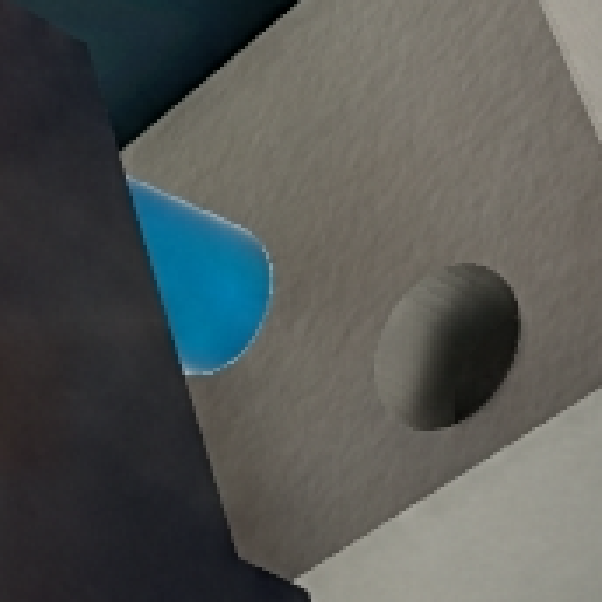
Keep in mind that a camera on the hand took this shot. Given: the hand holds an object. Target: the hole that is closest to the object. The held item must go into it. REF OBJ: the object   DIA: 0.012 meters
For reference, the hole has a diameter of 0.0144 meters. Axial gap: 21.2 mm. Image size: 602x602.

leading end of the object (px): (216,300)
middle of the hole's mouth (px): (445,346)
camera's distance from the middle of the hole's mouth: 17.3 cm
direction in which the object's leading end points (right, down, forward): [0.79, 0.31, 0.53]
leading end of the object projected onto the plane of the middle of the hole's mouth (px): (395,393)
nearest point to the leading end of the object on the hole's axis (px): (266,248)
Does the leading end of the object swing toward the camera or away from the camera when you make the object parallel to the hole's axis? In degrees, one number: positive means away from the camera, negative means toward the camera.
-3
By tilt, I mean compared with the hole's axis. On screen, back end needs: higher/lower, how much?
Higher, 4°
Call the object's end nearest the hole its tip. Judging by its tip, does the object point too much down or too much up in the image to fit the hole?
up
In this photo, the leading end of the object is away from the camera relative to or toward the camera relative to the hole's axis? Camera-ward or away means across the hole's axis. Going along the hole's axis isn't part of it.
away
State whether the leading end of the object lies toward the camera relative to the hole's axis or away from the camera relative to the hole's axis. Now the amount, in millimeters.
away, 2.2 mm
